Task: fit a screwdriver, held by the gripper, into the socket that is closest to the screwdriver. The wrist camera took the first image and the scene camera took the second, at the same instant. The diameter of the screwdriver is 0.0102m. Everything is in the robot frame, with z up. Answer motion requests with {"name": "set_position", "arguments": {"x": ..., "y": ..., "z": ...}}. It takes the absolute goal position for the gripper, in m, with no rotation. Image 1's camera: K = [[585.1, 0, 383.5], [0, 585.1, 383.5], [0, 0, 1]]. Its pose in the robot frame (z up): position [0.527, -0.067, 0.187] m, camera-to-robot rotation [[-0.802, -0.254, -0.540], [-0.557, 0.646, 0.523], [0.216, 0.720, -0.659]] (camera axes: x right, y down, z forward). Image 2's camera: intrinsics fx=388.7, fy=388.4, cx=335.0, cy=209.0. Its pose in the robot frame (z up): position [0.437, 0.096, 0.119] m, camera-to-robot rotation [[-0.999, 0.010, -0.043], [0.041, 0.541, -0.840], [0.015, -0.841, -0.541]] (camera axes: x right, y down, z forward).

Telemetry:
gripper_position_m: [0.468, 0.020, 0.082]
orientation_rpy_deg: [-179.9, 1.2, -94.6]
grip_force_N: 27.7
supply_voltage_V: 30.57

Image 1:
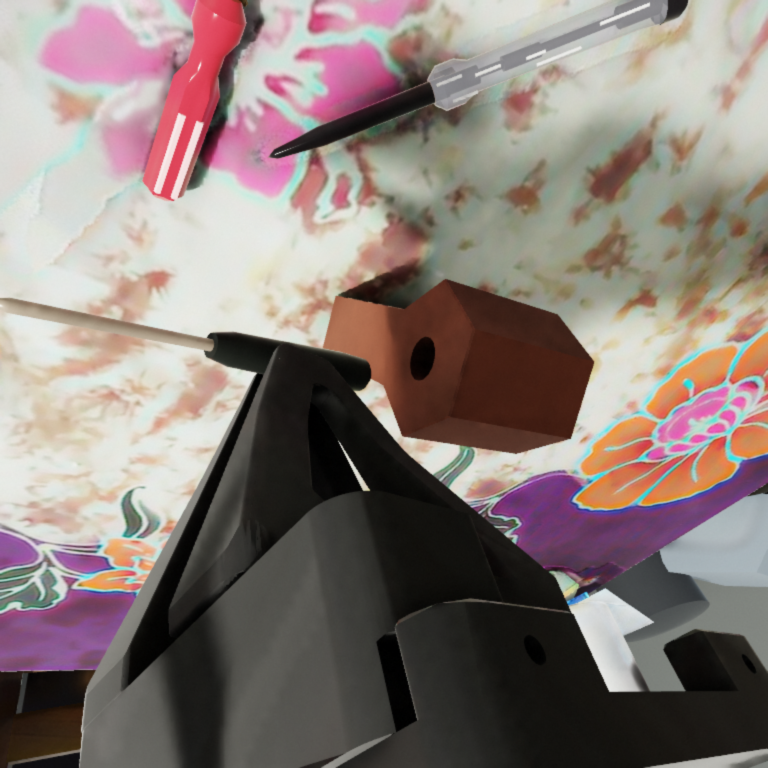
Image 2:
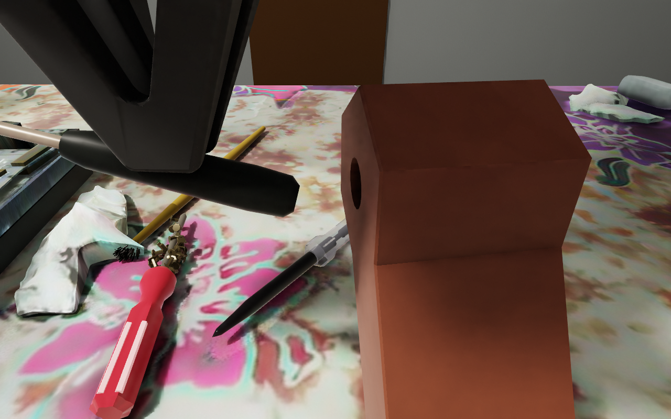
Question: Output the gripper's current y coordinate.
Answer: 0.020 m
